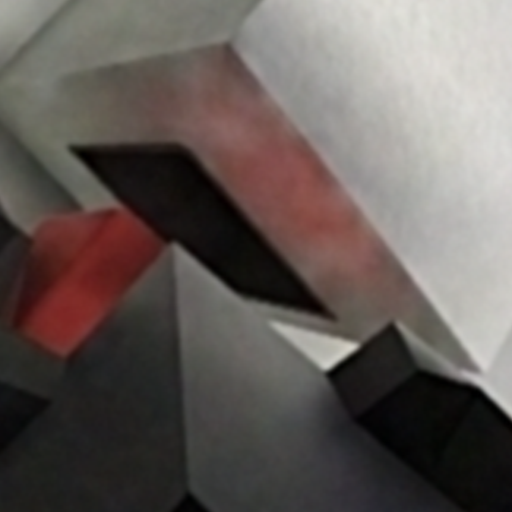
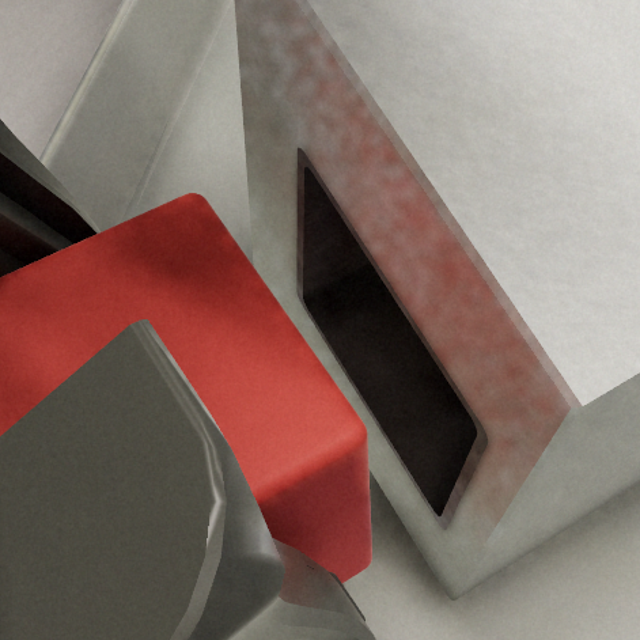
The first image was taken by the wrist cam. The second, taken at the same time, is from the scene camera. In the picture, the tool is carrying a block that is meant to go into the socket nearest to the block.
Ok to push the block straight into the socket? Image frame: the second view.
No. Turn the block 9.0° clockwise, as seen from its rear end. Shift the block 1.5 mm down in the image and 3.7 mm away from the camera. Then push it straight in.
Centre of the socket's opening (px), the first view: [193, 228]
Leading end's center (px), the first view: [162, 283]
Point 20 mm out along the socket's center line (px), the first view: [118, 322]
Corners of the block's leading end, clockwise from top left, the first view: [46, 213], [123, 200], [301, 363], [190, 341]
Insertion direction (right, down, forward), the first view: [0.62, -0.71, 0.33]
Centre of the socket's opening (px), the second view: [377, 356]
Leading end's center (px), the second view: [293, 386]
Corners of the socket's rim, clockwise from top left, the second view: [304, 160], [479, 430], [439, 519], [302, 301]
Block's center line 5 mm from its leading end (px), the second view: [255, 407]
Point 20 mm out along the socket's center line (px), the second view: [228, 435]
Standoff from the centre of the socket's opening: 11.3 mm
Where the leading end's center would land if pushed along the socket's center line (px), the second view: [378, 341]
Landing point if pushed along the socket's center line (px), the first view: [205, 229]
